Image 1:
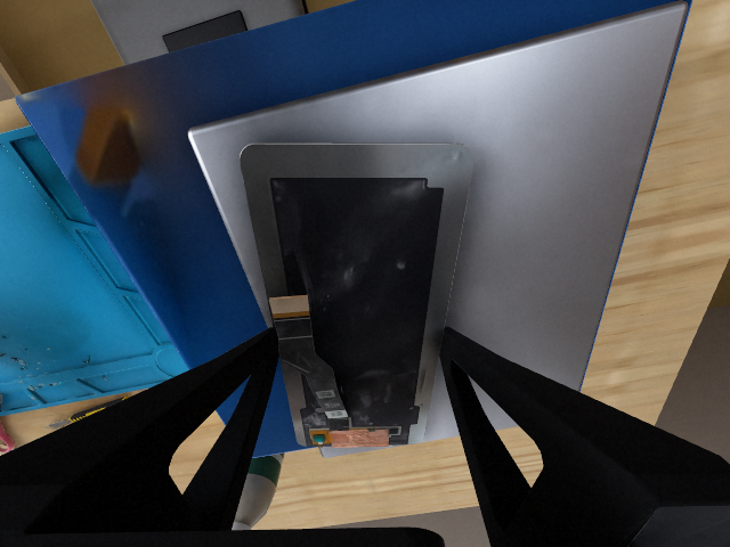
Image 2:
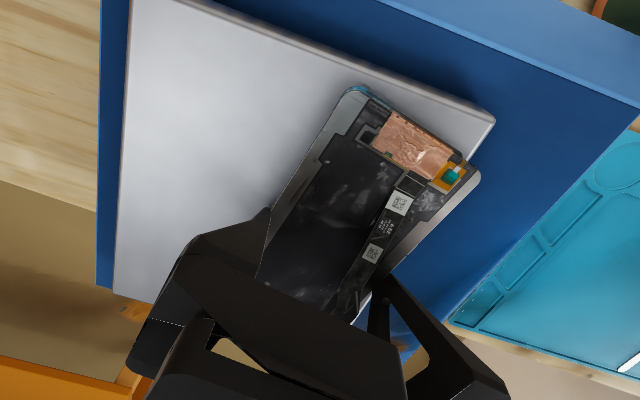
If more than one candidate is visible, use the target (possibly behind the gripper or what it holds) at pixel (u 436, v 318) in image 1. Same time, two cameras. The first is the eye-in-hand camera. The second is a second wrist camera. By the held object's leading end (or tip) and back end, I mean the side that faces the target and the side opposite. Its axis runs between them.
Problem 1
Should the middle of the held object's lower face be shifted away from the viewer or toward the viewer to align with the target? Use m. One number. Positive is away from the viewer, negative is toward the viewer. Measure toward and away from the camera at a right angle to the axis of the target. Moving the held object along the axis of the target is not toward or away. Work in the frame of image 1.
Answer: 0.0000
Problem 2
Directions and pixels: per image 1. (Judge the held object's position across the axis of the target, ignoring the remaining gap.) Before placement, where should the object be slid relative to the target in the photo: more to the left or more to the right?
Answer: It should be slid more to the right.
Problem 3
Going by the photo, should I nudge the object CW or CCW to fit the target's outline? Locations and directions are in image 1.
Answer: Nudge it 10° CCW.
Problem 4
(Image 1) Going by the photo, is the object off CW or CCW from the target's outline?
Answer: It's off 10° CW.
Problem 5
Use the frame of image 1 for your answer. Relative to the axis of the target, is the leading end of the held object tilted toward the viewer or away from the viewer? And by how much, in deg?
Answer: toward, 1°
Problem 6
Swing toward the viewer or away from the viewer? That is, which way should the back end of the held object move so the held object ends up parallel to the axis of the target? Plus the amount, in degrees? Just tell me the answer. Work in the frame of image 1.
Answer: toward, 1°
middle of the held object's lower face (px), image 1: (360, 340)
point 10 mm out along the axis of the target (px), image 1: (443, 332)
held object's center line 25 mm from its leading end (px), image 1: (360, 387)
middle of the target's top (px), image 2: (262, 226)
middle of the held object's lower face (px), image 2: (325, 248)
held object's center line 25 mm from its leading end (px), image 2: (323, 282)
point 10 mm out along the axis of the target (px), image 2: (257, 238)
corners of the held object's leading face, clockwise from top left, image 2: (351, 78), (488, 170), (310, 349), (208, 306)
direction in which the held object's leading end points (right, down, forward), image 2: [0.05, -0.50, 0.86]
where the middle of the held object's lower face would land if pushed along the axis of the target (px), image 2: (326, 245)
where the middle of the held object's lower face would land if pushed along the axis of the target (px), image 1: (360, 335)
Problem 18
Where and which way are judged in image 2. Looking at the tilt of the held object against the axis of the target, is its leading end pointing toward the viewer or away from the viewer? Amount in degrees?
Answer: away, 1°
